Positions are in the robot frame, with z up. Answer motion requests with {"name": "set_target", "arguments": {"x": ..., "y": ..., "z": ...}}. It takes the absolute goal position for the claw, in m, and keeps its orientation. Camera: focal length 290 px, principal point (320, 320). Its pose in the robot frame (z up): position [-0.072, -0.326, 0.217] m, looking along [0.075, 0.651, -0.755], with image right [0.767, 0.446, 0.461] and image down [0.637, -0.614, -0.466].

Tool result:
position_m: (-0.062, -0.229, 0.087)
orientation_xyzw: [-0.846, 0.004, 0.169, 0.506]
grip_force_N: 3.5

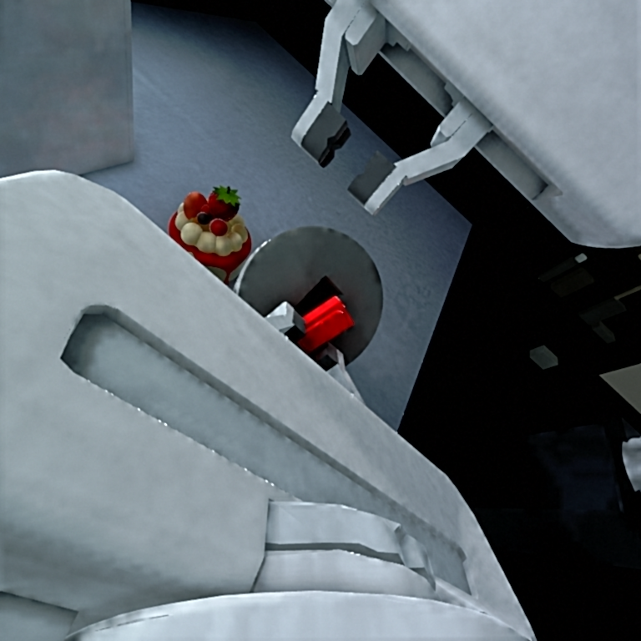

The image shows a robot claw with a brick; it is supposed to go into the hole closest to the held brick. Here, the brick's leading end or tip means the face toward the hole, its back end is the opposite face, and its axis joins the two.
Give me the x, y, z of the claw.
(-0.062, -0.229, 0.087)
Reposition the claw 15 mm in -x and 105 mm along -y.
{"name": "set_target", "arguments": {"x": -0.077, "y": -0.334, "z": 0.087}}
